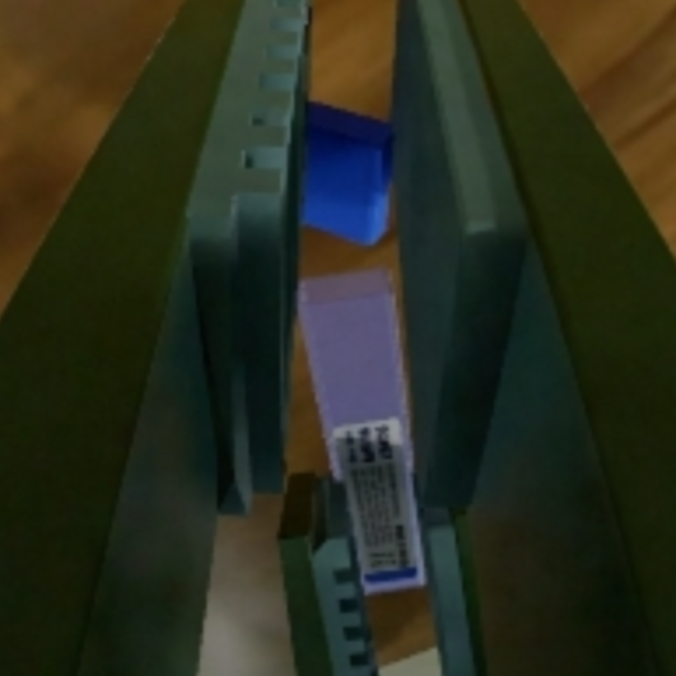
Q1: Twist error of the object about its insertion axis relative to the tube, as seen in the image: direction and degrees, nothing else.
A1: clockwise 33.3°
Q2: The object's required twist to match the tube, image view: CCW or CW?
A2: CCW
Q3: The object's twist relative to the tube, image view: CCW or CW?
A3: CW
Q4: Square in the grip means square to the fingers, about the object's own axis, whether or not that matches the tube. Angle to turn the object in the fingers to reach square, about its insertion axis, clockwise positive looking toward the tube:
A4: -27.9°
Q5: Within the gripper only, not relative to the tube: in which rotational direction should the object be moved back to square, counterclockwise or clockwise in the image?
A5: Counterclockwise
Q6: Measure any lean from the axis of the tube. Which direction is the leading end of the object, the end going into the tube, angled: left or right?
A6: left
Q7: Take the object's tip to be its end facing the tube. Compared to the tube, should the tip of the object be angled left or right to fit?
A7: Right.
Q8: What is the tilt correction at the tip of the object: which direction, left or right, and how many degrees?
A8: Right, 8.4°
